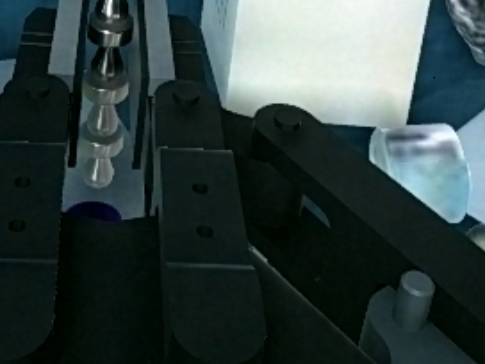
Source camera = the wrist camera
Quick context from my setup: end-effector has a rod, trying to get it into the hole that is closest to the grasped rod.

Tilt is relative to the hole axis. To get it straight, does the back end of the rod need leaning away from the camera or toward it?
Away from the camera
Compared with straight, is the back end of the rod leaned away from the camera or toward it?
Toward the camera
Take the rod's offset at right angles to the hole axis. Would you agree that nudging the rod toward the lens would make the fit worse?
Yes
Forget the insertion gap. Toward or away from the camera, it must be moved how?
Away from the camera
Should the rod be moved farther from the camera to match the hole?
Yes
